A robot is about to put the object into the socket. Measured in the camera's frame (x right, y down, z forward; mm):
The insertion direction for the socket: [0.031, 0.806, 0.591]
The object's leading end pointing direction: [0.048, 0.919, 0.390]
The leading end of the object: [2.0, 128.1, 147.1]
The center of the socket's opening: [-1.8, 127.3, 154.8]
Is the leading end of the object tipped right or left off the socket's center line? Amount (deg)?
1° right
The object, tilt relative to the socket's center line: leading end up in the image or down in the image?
Down
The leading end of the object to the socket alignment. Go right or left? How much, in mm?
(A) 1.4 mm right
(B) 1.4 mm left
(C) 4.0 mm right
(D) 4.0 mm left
D
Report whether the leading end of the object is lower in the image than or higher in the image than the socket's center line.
Lower
